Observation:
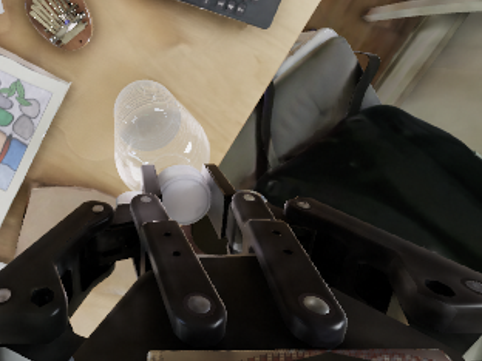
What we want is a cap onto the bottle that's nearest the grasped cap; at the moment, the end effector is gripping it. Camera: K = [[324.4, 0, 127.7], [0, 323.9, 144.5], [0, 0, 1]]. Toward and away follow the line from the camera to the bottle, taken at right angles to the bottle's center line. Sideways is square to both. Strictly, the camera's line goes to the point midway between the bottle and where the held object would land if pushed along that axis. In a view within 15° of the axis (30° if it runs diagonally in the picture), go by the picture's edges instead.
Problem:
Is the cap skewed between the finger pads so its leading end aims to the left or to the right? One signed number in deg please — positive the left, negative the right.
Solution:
0
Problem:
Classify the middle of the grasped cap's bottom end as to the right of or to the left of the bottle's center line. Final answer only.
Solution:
Right
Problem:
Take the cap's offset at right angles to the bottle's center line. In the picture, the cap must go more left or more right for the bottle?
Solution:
More left
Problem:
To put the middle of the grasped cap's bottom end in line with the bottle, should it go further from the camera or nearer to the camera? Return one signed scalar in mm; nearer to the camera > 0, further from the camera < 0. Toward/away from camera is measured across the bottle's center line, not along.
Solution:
2
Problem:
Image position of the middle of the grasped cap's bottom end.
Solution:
(179, 190)
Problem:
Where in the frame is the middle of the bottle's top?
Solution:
(170, 177)
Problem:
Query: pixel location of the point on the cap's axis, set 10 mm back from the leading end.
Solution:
(182, 199)
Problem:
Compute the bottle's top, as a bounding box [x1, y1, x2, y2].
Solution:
[145, 153, 195, 199]
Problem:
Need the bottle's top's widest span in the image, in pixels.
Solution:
50
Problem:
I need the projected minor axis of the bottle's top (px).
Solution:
45
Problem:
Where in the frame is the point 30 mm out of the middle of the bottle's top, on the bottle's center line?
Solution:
(181, 204)
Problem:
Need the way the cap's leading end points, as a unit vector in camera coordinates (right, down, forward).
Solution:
[-0.02, -0.31, 0.95]
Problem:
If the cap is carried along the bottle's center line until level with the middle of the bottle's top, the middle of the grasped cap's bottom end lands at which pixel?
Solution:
(174, 178)
